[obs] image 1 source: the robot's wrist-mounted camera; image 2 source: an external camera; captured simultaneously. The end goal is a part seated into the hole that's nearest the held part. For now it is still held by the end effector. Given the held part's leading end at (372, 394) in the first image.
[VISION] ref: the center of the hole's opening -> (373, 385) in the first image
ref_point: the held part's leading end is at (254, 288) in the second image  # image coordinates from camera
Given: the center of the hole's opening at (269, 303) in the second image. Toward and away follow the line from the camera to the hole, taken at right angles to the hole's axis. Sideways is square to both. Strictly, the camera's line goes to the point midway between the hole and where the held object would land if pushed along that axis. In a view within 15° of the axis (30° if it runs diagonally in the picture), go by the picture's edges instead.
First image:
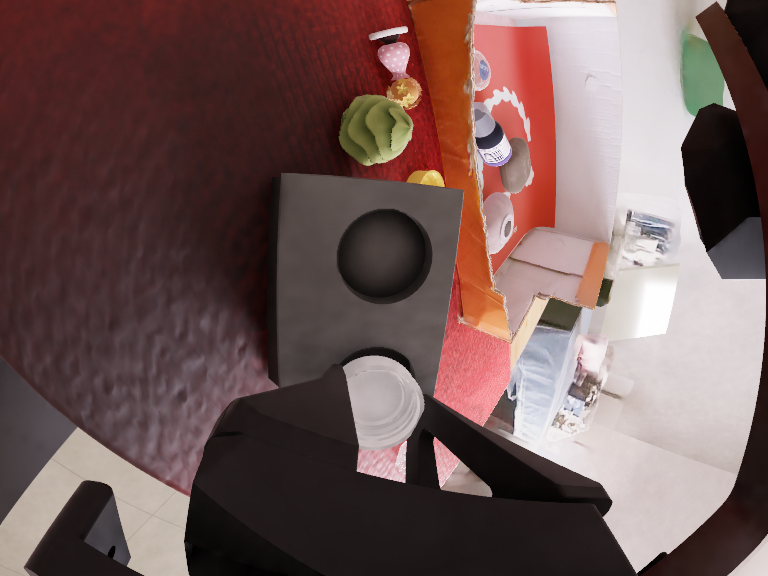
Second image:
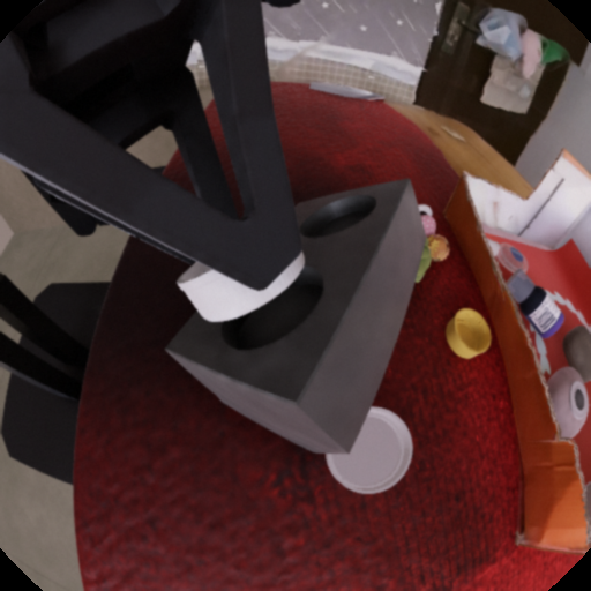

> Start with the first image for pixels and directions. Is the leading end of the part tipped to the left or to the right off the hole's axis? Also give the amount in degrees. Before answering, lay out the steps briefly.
Leading end at (372, 394)
10 mm back along its center line: (374, 406)
If it were straight, that would be at (376, 409)
The difference has a component of 0.8 px to the left
At about 2.76 px/mm, that's 0.8 / 2.76 = 0.3 mm
Its rear end leans asin(0.3 / 10) = 2° that way, so its leading end points to the right
Answer: Right, 2 degrees
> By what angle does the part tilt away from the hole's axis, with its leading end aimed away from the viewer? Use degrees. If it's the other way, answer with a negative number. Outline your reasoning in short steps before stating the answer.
If it were straight, the part would be seen about 35° from end-on
It's seen about 26° from end-on
Its rear end leans 35 - 26 = 9° toward the viewer, so its leading end points away from the viewer
Answer: 9
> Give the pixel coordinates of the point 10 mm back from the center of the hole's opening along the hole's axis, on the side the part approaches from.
(378, 399)
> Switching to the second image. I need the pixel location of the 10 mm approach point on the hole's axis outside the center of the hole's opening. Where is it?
(251, 277)
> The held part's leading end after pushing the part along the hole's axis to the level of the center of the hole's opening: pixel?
(265, 303)
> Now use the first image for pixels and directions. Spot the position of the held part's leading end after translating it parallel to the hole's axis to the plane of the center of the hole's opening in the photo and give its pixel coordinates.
(370, 385)
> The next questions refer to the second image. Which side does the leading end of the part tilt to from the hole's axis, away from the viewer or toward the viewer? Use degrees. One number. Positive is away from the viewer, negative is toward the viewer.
-8
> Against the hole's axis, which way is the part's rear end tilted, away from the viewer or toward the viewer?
Away
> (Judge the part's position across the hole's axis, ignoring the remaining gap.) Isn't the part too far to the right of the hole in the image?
No
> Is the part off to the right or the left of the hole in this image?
The left
